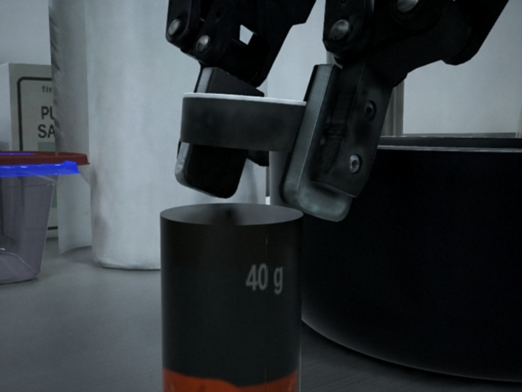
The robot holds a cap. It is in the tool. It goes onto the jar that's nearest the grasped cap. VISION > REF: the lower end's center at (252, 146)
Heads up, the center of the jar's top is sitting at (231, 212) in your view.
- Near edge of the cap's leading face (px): (254, 149)
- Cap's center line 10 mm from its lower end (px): (255, 110)
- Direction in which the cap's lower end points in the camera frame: [-0.08, 0.99, 0.11]
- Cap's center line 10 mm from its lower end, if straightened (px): (252, 110)
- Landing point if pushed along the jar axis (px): (252, 212)

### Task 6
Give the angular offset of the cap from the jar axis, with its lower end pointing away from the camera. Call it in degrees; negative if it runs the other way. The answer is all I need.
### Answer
0

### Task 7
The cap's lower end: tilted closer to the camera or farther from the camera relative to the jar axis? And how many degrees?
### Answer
0°

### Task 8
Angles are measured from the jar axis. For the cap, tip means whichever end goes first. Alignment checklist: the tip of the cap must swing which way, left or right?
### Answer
right

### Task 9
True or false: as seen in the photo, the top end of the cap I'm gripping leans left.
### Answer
False

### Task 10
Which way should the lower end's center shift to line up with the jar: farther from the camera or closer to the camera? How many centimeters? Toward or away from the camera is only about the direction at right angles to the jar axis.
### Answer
0.05 cm farther
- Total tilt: 4°
